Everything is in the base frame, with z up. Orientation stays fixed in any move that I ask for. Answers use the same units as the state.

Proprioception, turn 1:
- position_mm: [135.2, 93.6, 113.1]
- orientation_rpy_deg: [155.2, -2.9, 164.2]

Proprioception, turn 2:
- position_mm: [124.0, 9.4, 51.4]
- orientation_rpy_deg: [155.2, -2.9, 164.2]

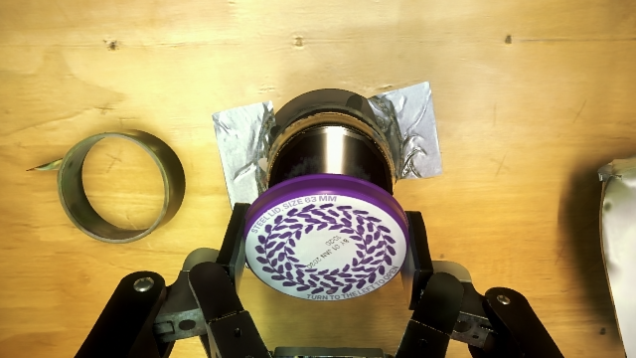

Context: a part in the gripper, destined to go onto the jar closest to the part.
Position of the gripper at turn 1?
[135.2, 93.6, 113.1]
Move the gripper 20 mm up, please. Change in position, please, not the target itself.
[0.0, 0.0, 20.0]
